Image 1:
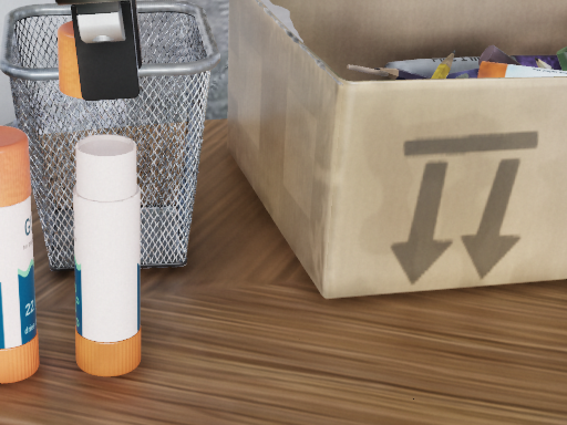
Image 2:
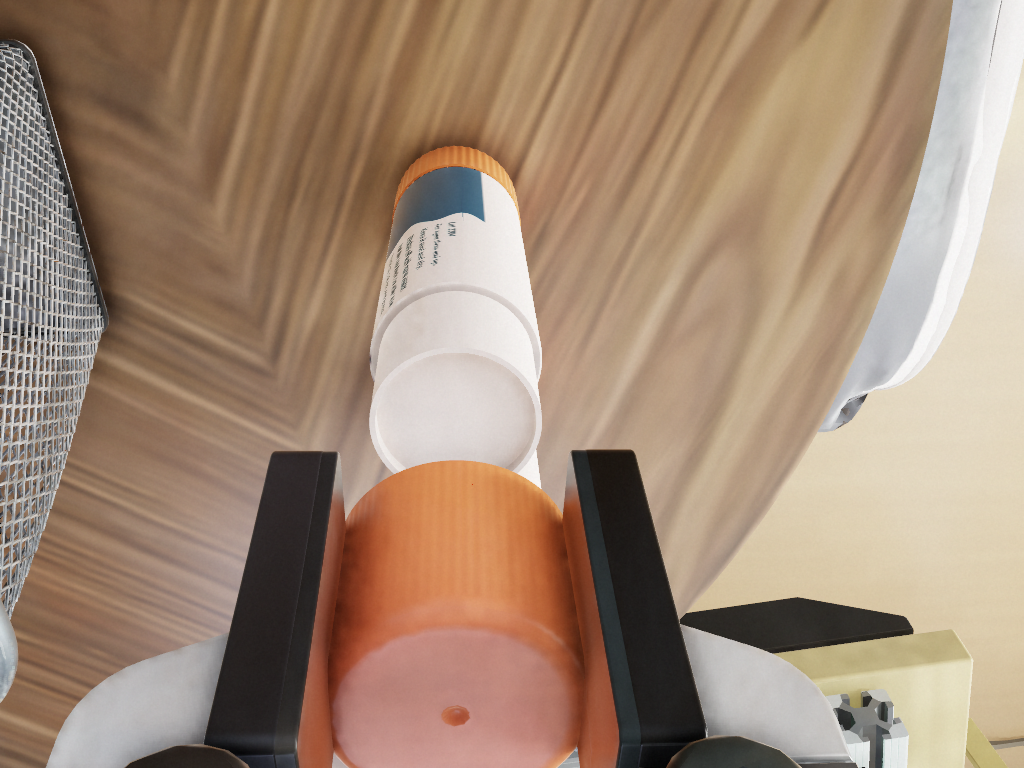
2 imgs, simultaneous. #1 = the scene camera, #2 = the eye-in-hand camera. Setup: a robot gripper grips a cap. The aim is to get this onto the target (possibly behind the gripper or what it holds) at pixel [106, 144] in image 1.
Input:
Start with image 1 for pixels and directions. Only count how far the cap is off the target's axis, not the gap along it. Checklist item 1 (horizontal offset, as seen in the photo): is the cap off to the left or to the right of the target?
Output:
Left
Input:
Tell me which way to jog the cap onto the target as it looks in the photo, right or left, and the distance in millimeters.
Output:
Right, 3.8 millimeters
